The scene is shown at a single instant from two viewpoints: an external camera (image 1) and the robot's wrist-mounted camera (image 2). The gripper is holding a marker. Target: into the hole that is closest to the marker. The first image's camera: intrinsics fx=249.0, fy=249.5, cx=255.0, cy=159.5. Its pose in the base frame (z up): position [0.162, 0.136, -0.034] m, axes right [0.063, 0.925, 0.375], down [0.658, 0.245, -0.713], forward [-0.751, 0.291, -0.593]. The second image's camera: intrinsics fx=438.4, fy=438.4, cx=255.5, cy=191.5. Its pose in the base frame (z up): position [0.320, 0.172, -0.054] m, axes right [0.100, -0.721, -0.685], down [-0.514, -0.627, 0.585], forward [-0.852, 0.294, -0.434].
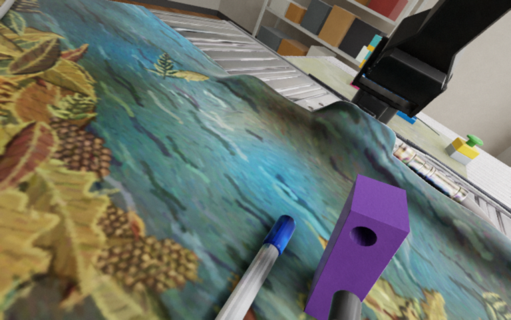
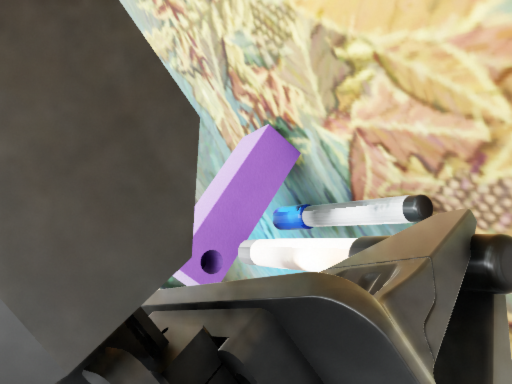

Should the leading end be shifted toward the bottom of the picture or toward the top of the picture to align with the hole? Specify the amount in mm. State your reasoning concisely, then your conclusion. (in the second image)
Leading end at [247, 251], hole at [211, 261]
Gap along the axis ≈ 32.5 mm
Pushed straight in, it lands at [221, 251]
Its miss has a component of 10.6 px toward the top of the picture
Scale that way ≈ 1.84 px/mm
Offset = 10.6 / 1.84 = 5.8 mm
Answer: Down, 5.8 mm
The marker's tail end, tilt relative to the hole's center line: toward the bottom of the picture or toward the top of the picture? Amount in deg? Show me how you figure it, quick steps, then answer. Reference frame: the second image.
Leading end at [247, 251]
50 mm back along its center line: [303, 254]
If it were straight, that would be at [304, 252]
The difference has a component of 2.2 px toward the bottom of the picture
At about 2.61 px/mm, that's 2.2 / 2.61 = 0.8 mm
Its tail end leans asin(0.8 / 50) = 1° that way, so its leading end points toward the top of the picture
Answer: Down, 1 degree
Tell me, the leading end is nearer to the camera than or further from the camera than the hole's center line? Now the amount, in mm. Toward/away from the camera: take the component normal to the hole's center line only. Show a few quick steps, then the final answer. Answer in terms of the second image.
The second image: leading end at [247, 251], hole at [211, 261]
The first image: leading end at [347, 297], hole at [363, 236]
Let g be the gap along the axis, d the offset away from the second image's camera, and s the offset downward in the second image
s ≈ -5.8 mm
In the second image it looks 16.8 mm out along the axis: 0.37 g + 0.93 d + 0.03 s = 16.8
In the first image it looks 27.0 mm out along the axis: 0.67 g + 0.22 d - 0.71 s = 27.0
Solving: g = 32.4 mm, d = 5.4 mm
Answer: Further, 5.4 mm
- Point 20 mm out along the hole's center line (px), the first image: [359, 266]
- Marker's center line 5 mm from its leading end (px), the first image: [345, 307]
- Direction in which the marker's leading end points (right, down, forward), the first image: [0.42, -0.42, 0.80]
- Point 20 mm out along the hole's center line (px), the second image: [226, 262]
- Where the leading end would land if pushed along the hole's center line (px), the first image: [355, 245]
